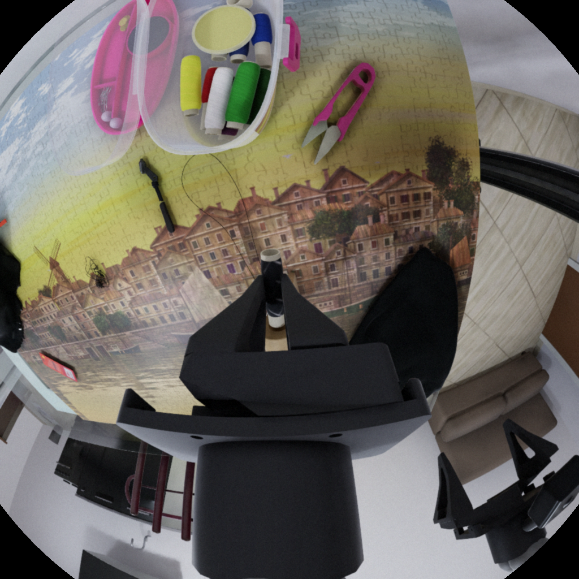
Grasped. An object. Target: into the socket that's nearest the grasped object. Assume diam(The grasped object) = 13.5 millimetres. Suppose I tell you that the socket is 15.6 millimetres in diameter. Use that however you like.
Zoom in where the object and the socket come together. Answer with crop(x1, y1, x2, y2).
crop(220, 250, 330, 360)
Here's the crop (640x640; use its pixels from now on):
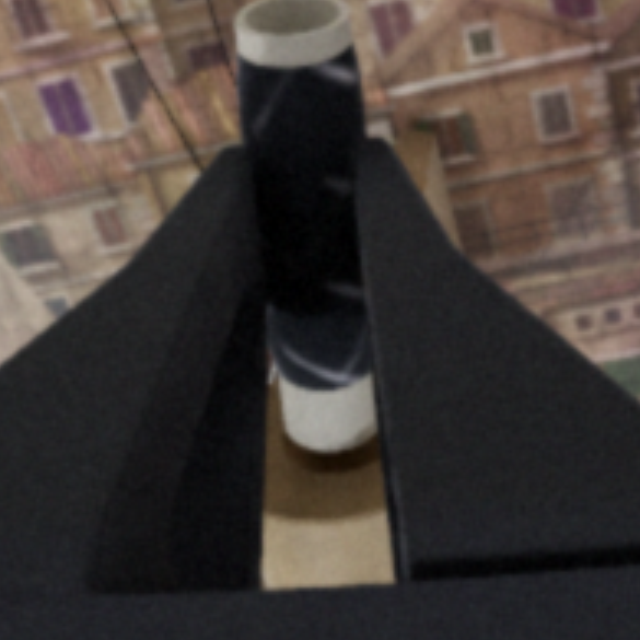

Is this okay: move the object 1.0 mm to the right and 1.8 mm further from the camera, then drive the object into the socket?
No. Swing the object's tail end 8.9 deg to the left, pivoting on its leading end. Then make that move, and guide it straight in.

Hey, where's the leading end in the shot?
(333, 419)

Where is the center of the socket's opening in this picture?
(345, 429)

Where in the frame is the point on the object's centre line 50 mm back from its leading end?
(294, 34)

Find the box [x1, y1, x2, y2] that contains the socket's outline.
[282, 387, 408, 473]

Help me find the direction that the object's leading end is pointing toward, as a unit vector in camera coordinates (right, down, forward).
[0.05, 0.85, 0.53]

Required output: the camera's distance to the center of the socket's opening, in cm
17.6 cm

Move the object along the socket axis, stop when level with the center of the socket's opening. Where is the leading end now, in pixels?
(340, 440)

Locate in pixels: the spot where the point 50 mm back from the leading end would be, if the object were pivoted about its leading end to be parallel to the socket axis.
(217, 46)

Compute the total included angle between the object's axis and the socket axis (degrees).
9.1 deg
